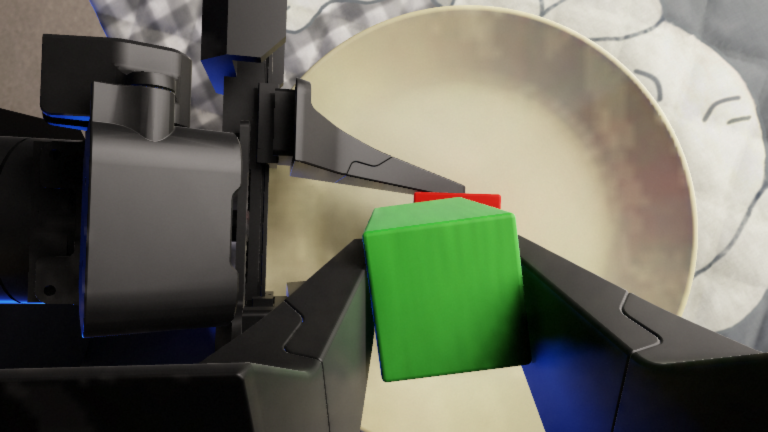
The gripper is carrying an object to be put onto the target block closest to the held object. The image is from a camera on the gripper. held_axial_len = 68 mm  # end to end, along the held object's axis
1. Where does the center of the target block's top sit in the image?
[455, 236]
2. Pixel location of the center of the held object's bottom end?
[422, 246]
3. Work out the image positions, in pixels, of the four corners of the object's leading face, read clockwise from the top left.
[373, 208], [461, 196], [472, 284], [384, 296]
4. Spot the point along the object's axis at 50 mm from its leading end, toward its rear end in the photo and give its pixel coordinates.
[438, 279]
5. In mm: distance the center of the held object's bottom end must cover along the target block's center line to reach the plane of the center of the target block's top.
Hard to tell when looking along the axis: roughly 19 to 39 mm. A look from the side would help.
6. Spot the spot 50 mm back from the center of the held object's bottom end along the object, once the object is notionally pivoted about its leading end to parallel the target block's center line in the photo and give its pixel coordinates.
[413, 260]
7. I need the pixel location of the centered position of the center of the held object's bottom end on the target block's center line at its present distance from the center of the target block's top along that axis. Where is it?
[457, 240]
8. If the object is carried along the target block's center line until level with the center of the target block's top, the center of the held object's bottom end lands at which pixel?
[425, 242]
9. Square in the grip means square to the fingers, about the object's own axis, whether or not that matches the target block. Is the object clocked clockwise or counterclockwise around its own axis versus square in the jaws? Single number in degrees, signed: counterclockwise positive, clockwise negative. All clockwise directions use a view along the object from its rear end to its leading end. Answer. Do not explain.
+6
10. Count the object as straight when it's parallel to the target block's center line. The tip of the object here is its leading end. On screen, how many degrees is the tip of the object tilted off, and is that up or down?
5°, up
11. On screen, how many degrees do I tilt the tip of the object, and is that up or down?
5°, down
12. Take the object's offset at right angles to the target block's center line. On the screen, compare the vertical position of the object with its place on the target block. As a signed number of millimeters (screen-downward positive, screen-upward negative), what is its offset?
+2.1 mm
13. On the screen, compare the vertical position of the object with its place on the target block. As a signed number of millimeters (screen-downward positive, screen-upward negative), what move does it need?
-2.1 mm
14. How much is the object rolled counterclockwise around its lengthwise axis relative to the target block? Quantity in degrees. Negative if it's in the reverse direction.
+9
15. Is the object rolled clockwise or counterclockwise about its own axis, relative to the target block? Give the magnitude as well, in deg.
counterclockwise, 9°
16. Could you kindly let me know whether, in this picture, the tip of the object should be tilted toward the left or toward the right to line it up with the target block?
The tip should be tilted toward the right.
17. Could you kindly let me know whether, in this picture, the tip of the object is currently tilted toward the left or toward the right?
The tip is tilted toward the left.
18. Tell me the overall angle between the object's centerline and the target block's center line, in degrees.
8°
